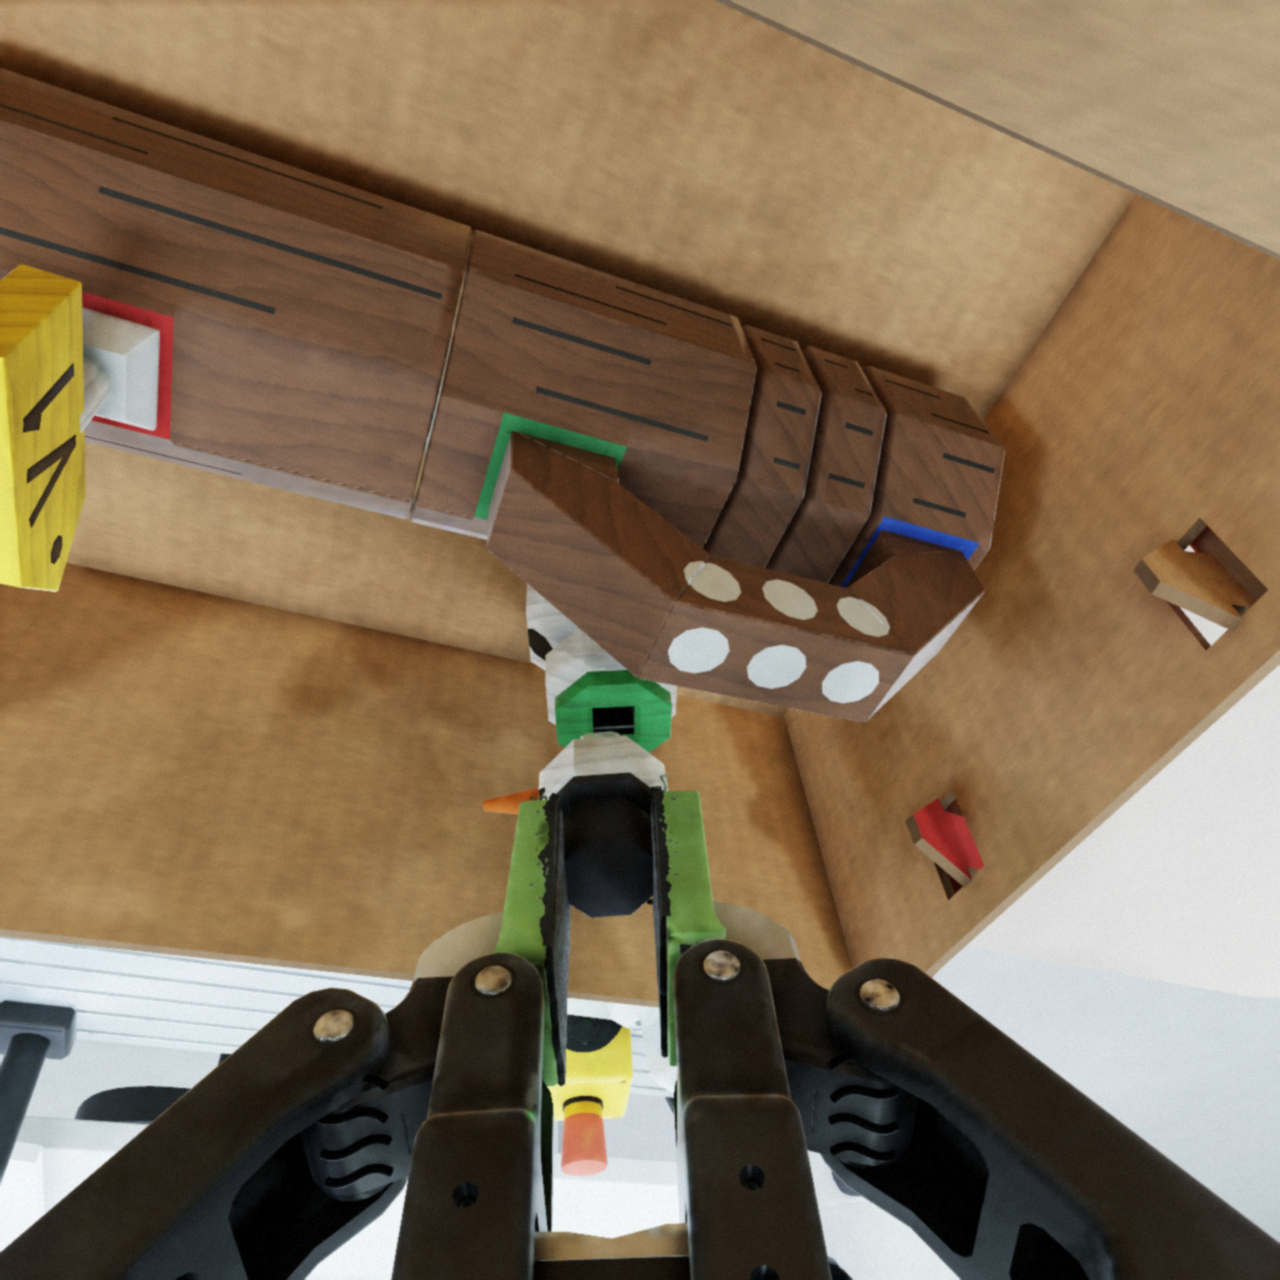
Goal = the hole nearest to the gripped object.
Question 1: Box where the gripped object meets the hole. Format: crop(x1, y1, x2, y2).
crop(450, 630, 700, 880)
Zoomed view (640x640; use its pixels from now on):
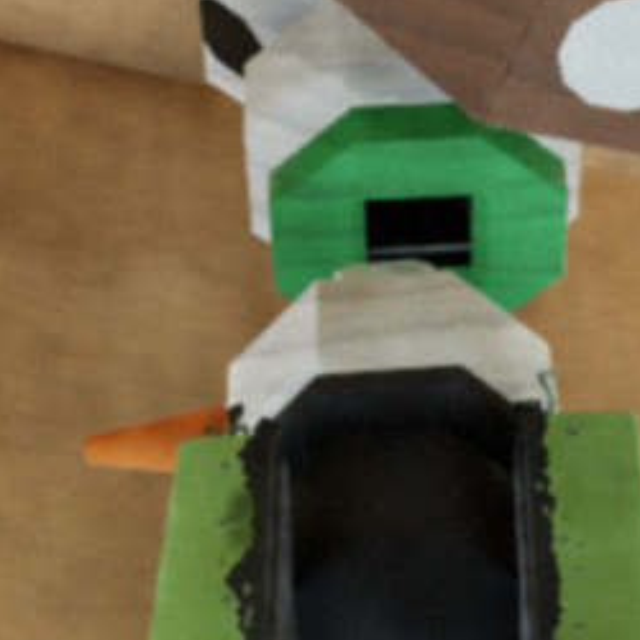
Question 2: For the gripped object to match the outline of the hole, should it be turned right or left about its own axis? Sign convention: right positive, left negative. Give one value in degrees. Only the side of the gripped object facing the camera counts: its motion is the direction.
1
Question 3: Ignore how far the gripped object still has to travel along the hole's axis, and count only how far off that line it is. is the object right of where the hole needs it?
no
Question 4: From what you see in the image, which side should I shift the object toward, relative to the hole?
The right
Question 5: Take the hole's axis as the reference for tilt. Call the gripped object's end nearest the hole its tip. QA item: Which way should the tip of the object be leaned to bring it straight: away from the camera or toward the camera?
The tip should be leaned 16° toward the camera.
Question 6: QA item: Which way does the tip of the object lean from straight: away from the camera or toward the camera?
The tip leans 16° away from the camera.
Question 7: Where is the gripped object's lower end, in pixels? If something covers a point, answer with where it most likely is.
(385, 288)
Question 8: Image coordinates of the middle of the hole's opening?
(419, 244)
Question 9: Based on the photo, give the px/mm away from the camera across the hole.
8.1
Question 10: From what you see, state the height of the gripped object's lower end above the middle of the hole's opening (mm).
5.4 mm
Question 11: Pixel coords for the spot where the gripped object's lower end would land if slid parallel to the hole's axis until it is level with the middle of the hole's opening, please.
(382, 241)
